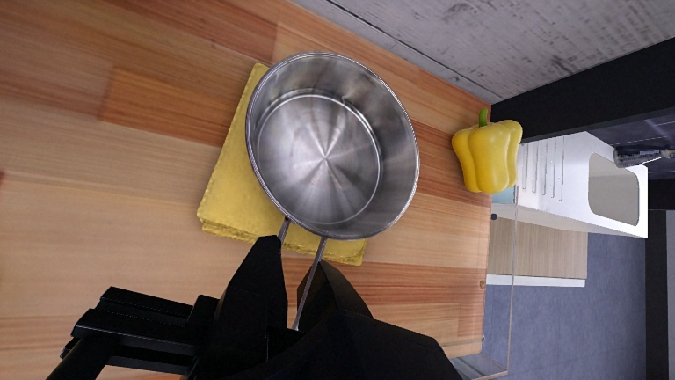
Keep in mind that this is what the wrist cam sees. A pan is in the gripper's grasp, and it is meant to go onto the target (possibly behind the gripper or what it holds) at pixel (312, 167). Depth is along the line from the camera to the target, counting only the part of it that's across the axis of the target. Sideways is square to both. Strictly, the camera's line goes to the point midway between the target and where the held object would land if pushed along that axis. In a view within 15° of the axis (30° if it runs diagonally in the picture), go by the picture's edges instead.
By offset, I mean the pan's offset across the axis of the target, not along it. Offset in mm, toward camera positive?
-7.4 mm
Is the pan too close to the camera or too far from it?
Too far
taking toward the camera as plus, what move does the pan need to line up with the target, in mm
+7.4 mm
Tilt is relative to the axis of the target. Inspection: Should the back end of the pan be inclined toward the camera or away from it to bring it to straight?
The back end should be inclined 6° toward the camera.
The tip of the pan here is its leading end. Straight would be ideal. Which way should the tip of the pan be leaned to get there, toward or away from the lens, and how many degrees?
Away from the lens, 6°
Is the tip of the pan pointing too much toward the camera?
Yes
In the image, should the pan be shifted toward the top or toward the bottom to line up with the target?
Toward the bottom
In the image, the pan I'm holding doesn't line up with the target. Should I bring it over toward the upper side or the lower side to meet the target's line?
lower
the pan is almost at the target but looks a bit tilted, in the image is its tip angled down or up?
its tip is angled down.
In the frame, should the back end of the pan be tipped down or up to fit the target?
down
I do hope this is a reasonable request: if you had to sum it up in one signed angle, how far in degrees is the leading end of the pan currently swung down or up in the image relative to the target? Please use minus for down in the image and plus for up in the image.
-5°
